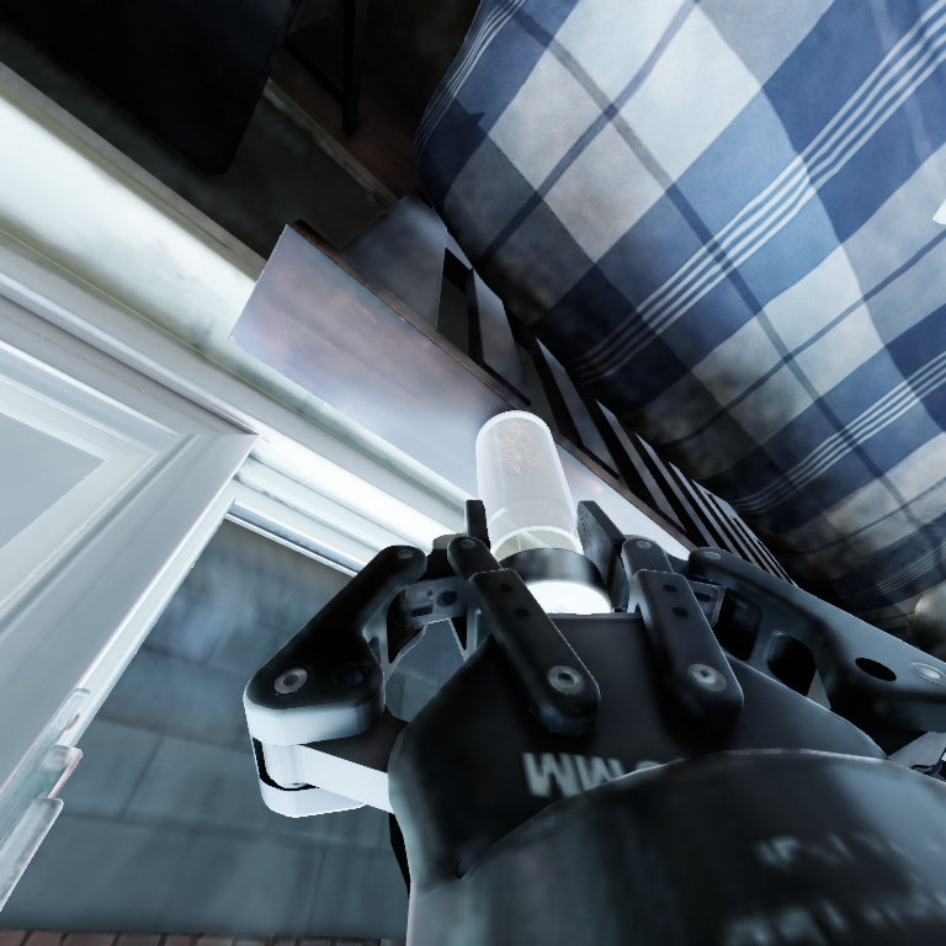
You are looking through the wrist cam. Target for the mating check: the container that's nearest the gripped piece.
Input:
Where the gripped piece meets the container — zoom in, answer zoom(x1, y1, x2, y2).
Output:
zoom(470, 470, 660, 660)
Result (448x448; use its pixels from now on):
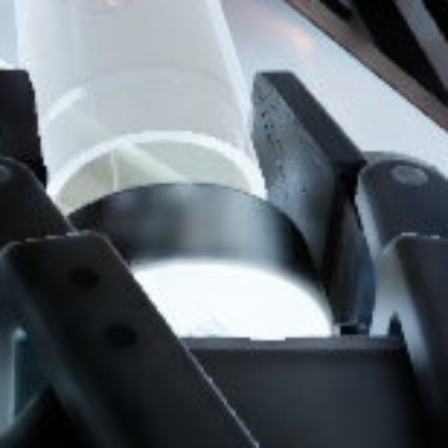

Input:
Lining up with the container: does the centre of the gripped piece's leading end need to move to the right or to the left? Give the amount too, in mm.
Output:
Right, 0.3 mm

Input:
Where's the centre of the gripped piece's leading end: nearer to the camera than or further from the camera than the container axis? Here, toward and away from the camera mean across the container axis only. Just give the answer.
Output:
Nearer

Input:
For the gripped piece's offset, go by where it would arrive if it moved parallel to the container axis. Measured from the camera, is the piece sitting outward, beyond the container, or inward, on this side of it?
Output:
Inward

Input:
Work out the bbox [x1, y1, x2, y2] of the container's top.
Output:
[41, 131, 265, 279]

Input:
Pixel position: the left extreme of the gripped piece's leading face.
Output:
(23, 302)

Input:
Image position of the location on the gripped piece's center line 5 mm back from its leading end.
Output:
(169, 307)

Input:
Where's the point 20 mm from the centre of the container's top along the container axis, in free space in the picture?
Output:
(172, 312)

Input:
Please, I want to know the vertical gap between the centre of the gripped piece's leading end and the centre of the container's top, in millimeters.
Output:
17.5 mm

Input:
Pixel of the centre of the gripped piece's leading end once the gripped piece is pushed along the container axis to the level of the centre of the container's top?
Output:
(147, 192)
